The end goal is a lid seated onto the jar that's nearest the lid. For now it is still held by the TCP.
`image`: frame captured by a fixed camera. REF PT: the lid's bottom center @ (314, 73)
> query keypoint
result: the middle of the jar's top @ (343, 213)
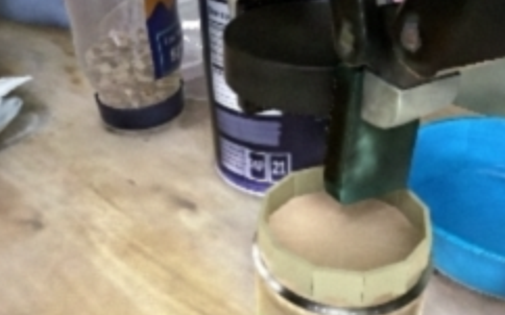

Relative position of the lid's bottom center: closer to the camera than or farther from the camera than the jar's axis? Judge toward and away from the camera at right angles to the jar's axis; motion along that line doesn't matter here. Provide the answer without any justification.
farther

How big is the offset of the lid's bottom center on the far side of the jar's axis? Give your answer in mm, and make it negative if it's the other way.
26.8

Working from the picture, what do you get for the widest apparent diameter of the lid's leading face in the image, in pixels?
184 px

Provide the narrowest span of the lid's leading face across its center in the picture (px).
79 px

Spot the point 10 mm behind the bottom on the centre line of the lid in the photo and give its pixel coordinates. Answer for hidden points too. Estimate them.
(315, 39)

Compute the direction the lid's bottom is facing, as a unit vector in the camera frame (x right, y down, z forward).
[0.03, 0.85, 0.53]

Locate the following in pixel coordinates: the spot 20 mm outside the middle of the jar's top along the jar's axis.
(349, 148)

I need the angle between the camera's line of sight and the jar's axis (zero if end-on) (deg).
51°

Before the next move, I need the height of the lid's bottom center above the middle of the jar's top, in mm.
26.6 mm

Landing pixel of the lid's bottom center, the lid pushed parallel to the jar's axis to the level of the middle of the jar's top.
(310, 153)

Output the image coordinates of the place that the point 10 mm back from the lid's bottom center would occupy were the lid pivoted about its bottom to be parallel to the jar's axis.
(315, 39)
